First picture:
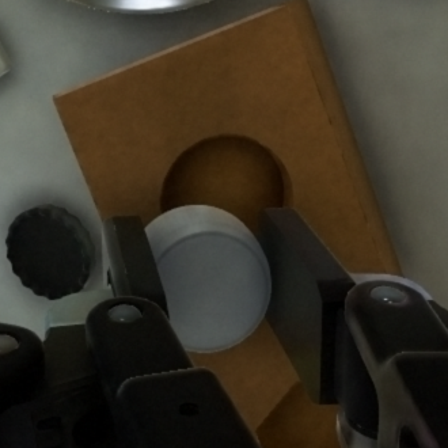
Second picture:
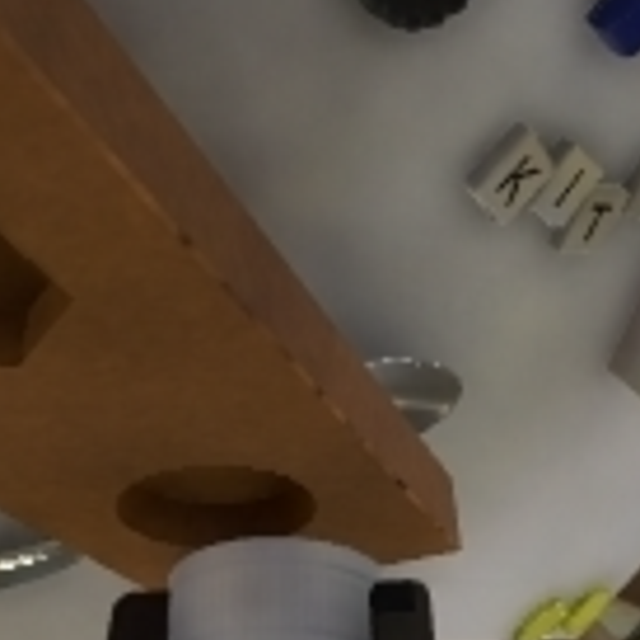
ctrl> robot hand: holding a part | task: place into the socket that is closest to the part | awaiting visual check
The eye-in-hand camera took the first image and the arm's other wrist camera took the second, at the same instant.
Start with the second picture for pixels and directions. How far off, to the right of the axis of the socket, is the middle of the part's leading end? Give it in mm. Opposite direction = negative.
+9

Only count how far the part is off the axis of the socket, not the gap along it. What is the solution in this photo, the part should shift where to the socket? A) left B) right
A

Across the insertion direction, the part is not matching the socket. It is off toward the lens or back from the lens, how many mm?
Toward the lens, 13 mm.

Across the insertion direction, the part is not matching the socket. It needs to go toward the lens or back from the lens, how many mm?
Back from the lens, 13 mm.

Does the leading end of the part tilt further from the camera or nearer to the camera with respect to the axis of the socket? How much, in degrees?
3° further

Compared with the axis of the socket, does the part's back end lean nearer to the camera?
Yes

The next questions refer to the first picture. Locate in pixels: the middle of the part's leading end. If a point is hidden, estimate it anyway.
(194, 270)

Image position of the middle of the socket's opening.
(227, 201)

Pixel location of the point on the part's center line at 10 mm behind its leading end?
(204, 287)

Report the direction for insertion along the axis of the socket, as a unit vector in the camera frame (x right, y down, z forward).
[-0.04, -0.11, 0.99]

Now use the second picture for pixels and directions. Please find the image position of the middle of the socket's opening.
(217, 510)

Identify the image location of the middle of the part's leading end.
(278, 583)

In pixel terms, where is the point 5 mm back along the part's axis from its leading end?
(277, 622)

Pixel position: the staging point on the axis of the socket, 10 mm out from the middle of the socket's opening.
(215, 576)

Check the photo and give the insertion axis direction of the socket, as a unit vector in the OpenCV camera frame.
[-0.05, -0.81, 0.58]

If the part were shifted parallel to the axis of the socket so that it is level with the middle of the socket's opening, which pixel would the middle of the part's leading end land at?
(276, 473)

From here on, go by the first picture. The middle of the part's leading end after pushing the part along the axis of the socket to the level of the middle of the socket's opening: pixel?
(182, 251)
